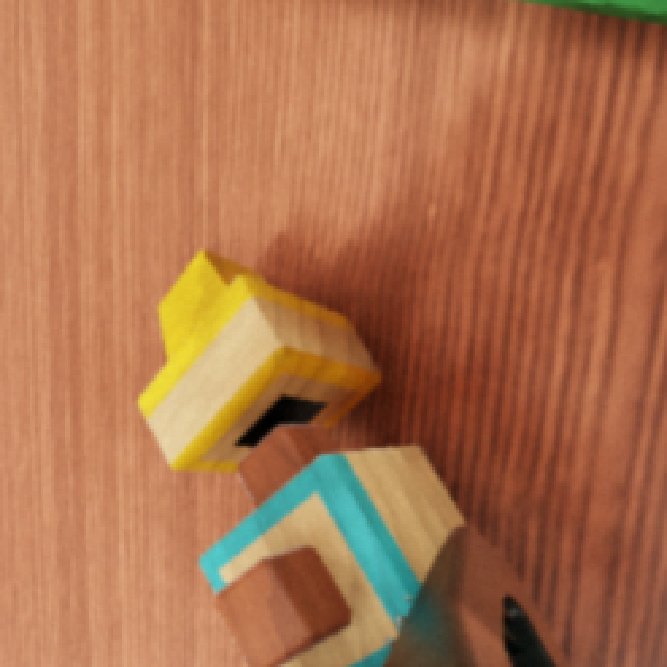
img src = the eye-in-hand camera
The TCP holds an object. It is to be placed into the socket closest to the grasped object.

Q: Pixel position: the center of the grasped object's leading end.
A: (276, 442)

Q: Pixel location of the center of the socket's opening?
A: (281, 424)

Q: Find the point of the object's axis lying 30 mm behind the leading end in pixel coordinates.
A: (364, 594)

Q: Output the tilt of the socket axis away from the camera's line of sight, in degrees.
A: 64.6°

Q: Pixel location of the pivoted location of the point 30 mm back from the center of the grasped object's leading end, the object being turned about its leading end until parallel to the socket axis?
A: (360, 594)

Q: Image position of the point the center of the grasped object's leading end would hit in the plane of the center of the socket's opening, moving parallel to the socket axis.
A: (261, 414)

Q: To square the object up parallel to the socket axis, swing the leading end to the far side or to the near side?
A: far side

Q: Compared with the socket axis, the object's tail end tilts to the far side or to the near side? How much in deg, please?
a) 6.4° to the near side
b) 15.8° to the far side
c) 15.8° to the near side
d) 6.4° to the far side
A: d

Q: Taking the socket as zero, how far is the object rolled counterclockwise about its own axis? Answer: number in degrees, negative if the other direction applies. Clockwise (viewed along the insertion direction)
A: 1.7

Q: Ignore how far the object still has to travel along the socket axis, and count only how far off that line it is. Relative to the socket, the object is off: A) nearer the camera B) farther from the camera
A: A

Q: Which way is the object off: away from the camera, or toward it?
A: toward

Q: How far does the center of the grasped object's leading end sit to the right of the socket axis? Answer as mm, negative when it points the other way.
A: -2.3

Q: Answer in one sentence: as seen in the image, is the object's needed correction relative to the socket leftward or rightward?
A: Its needed correction is rightward.

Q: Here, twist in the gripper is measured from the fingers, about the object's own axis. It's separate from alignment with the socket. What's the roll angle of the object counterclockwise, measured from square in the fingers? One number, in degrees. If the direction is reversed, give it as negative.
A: 1.3
